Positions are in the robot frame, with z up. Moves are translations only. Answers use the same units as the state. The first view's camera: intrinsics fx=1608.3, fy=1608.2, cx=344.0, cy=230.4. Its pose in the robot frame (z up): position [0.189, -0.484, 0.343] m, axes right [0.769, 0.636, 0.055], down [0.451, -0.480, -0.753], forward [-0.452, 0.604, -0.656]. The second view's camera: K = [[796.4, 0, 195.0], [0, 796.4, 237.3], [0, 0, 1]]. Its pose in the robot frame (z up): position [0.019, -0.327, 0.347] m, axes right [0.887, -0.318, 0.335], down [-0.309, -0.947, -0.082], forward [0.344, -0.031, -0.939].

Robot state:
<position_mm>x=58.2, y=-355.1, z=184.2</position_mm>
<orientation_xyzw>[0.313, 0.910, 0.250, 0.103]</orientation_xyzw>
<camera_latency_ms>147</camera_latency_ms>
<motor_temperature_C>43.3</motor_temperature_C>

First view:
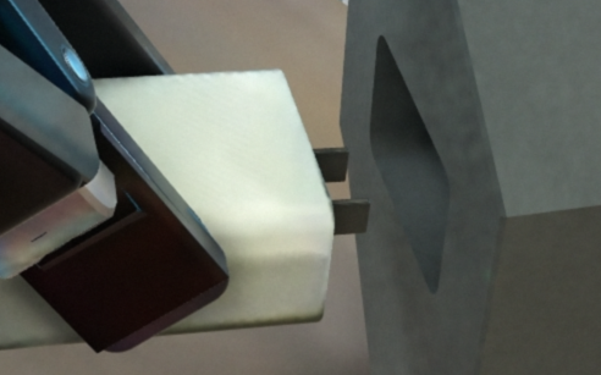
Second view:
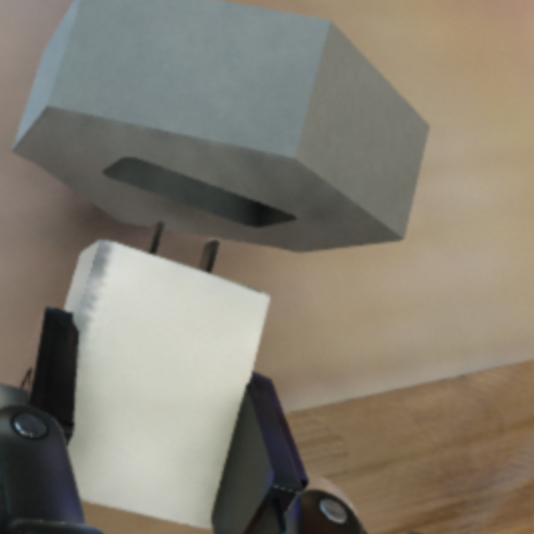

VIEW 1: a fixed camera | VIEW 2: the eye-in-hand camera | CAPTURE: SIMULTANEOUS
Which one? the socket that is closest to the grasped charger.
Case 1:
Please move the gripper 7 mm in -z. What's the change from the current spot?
x=0.0, y=0.0, z=-7.0
